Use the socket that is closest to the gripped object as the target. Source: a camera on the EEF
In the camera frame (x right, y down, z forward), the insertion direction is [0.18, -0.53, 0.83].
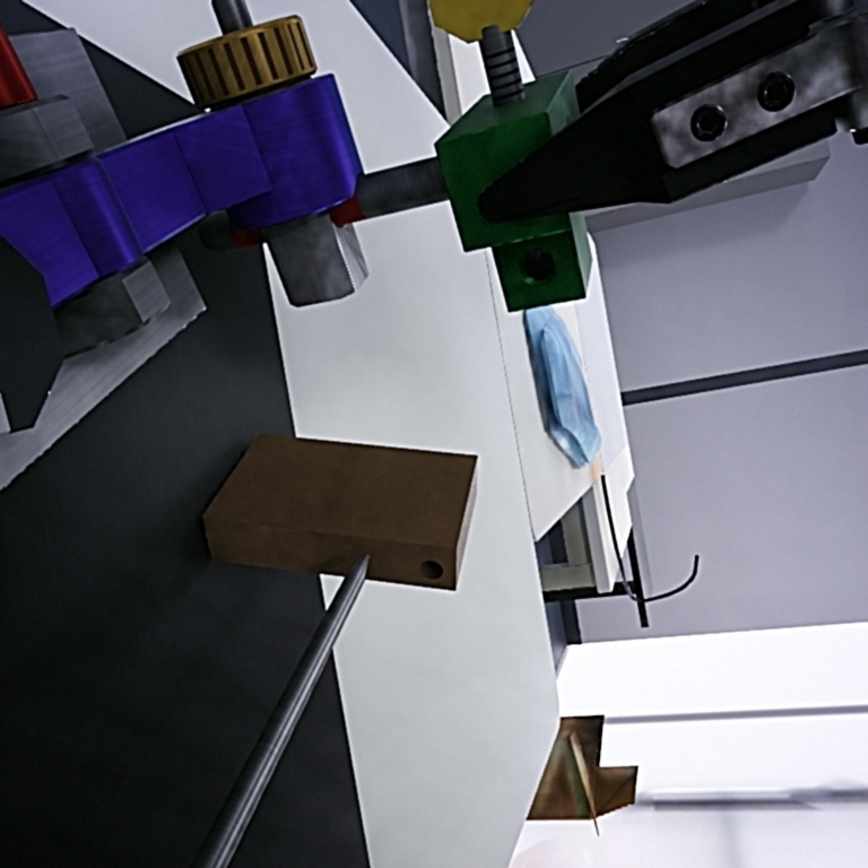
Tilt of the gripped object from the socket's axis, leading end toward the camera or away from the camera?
away
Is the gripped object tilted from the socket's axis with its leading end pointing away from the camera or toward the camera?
away
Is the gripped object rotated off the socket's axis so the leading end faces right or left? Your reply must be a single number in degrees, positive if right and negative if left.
3
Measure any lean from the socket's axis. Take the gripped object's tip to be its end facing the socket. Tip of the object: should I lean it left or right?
Left.
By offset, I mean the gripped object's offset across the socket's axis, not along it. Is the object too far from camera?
No
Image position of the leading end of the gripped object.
(366, 555)
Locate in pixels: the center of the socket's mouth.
(431, 570)
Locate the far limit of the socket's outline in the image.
(428, 578)
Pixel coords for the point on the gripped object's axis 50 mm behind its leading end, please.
(301, 684)
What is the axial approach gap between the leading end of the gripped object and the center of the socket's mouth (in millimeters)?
7.8 mm
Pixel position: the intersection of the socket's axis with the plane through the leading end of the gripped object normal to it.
(425, 590)
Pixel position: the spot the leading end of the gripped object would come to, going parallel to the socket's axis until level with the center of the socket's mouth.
(374, 536)
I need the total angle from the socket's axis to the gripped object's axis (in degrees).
10°
